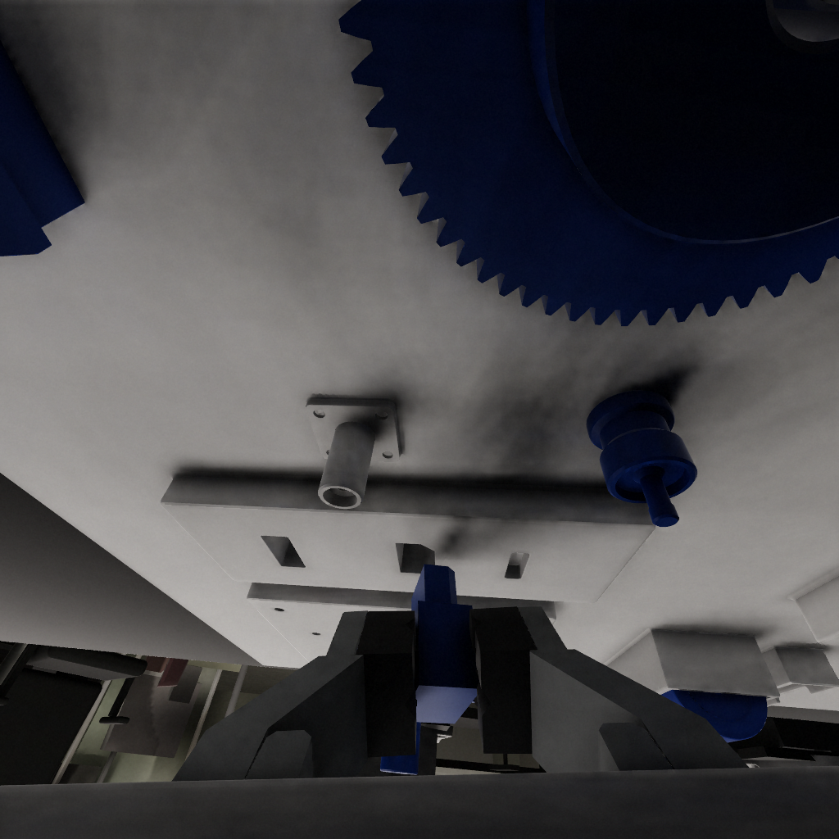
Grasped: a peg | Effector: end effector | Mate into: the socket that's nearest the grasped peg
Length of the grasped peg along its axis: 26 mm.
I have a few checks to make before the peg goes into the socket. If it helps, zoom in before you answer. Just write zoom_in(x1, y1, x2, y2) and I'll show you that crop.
zoom_in(300, 520, 580, 800)
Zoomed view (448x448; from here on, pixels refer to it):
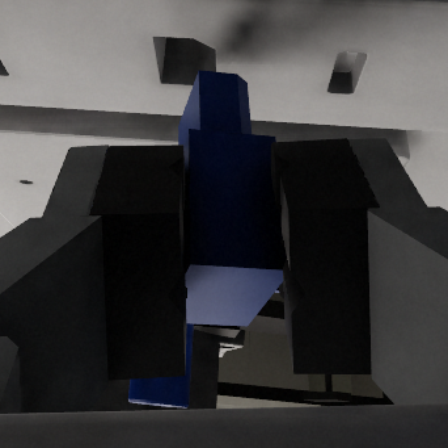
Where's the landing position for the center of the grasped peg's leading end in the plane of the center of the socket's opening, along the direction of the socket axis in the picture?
[215, 55]
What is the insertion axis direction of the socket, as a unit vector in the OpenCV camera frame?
[0.07, -0.73, 0.68]
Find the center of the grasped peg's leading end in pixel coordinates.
[213, 101]
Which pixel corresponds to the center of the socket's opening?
[186, 63]
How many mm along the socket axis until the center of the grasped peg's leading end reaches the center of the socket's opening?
8 mm
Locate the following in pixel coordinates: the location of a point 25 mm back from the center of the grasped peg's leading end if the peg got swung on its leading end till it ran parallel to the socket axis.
[203, 292]
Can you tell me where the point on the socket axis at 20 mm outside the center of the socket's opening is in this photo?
[175, 193]
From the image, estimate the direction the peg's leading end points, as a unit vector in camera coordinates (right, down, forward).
[-0.01, -0.62, 0.79]
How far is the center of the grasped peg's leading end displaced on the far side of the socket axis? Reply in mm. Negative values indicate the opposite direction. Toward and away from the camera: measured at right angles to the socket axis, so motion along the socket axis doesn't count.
-4
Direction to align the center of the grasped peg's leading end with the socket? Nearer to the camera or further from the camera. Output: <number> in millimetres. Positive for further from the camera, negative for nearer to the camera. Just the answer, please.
4
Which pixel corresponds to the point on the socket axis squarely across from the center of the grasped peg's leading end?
[182, 108]
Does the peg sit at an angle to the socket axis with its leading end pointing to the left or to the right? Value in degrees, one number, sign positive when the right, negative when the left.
-5
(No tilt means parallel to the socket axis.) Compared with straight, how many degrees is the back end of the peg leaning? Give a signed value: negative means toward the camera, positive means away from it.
-9°
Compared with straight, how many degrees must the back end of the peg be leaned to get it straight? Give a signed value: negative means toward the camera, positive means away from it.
+9°
